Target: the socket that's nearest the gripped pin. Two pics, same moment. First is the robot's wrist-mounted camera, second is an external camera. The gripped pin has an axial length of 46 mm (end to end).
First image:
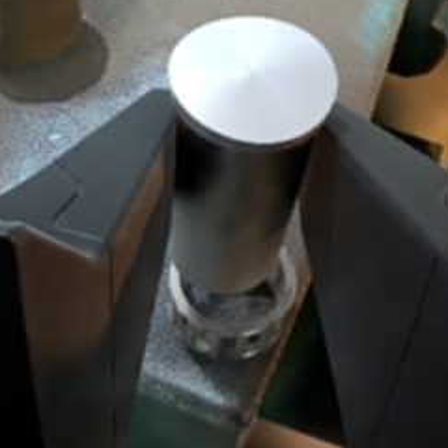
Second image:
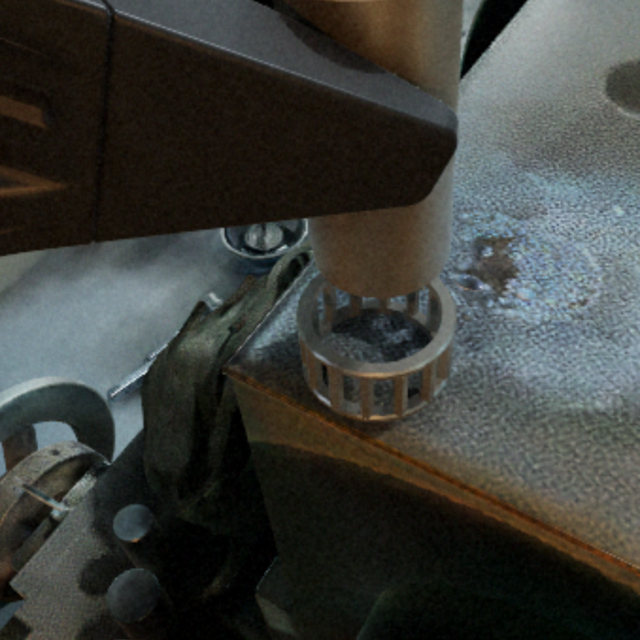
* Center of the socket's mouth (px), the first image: (232, 276)
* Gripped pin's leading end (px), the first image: (223, 245)
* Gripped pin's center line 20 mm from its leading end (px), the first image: (234, 184)
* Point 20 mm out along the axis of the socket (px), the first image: (241, 220)
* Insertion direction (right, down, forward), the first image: [-0.01, 0.71, 0.70]
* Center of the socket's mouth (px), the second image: (376, 310)
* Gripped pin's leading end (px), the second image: (381, 249)
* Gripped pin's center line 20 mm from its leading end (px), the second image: (375, 136)
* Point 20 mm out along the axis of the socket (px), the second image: (376, 213)
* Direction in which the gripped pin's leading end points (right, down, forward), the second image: [0.08, 0.63, 0.77]
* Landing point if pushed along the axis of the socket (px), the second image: (381, 298)
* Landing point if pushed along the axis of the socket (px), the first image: (219, 274)

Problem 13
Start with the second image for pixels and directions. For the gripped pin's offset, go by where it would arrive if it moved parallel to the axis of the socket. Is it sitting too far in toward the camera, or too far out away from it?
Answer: Too far out away from it

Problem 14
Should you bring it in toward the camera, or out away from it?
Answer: In toward the camera

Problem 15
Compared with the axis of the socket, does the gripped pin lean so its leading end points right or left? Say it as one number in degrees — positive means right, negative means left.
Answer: 2.3

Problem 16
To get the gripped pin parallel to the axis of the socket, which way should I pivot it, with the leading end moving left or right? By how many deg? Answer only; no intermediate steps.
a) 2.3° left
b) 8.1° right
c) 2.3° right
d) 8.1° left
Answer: a

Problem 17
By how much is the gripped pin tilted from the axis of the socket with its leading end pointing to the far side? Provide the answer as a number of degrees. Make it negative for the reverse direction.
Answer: 0.9

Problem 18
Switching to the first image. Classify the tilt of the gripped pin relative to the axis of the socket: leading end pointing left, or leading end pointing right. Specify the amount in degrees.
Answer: 1.4° left
